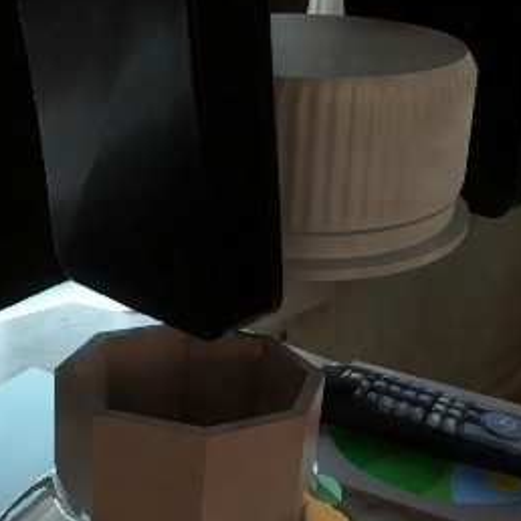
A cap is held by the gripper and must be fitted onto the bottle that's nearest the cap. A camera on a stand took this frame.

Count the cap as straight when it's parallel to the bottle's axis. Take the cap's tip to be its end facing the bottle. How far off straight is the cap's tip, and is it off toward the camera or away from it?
8°, away from the camera
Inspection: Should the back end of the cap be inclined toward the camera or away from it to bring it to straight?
The back end should be inclined 8° away from the camera.
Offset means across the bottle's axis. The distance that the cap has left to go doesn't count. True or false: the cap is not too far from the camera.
False
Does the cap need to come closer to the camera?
Yes.
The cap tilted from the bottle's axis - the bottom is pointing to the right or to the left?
right
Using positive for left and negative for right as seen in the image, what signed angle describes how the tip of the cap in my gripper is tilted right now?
-4°
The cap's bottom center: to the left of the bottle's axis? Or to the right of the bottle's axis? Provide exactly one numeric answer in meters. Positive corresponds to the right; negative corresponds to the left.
+0.0087
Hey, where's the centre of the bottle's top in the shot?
(193, 370)
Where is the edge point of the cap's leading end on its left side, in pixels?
(140, 207)
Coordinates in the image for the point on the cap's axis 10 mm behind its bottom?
(306, 106)
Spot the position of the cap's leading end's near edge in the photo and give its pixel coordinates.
(307, 284)
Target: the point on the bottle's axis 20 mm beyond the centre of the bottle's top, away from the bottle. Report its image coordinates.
(208, 149)
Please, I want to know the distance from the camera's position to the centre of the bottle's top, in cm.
8.0 cm
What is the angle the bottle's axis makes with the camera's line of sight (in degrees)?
66
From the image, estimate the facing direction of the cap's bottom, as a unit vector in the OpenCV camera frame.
[-0.02, 0.87, 0.49]
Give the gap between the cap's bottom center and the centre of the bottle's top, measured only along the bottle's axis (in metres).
0.0136
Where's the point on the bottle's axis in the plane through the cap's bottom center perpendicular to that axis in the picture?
(203, 225)
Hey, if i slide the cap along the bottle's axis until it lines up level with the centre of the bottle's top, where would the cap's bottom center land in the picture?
(288, 344)
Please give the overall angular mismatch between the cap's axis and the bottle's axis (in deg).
9
